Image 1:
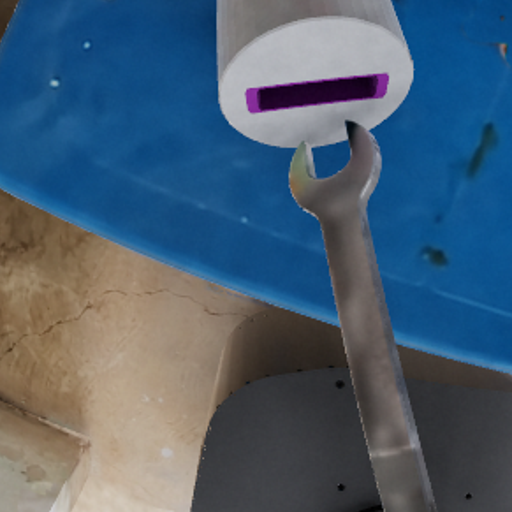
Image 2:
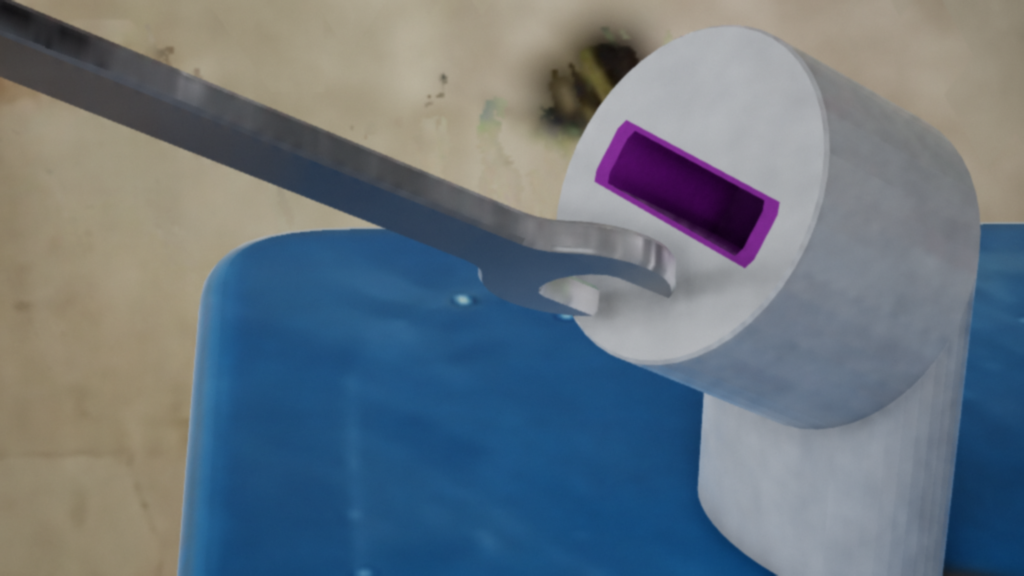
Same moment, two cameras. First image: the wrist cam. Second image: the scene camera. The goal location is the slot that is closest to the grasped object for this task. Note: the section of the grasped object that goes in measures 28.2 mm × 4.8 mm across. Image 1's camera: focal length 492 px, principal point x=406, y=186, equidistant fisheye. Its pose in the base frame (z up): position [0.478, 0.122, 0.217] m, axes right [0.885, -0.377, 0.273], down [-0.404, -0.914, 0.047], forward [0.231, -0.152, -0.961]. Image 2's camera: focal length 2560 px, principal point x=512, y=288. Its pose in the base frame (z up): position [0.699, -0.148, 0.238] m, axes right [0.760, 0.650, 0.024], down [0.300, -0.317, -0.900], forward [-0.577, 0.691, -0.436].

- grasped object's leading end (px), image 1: x=327, y=132
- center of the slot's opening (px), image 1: x=318, y=92
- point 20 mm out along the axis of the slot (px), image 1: x=330, y=155
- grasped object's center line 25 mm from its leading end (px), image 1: x=341, y=209
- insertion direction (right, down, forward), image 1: [-0.25, -0.86, 0.44]
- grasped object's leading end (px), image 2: x=634, y=292
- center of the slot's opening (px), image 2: x=683, y=191
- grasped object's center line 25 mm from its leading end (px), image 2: x=513, y=244
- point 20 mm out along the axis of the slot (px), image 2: x=592, y=147
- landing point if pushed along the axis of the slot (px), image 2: x=642, y=296
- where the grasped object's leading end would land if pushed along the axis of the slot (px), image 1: x=326, y=127
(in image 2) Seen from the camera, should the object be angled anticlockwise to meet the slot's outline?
No
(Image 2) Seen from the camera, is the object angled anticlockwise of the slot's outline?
Yes
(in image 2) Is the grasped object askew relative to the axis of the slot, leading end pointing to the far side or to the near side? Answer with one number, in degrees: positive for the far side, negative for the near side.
-1
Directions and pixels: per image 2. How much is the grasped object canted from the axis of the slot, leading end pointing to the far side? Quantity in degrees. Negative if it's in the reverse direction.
-1
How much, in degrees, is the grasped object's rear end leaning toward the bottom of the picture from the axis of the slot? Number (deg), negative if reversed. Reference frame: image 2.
1
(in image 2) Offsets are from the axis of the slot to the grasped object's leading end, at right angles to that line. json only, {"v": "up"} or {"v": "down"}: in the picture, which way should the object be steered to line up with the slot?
{"v": "up"}
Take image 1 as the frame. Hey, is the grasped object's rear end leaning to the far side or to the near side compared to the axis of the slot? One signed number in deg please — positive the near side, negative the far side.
-1
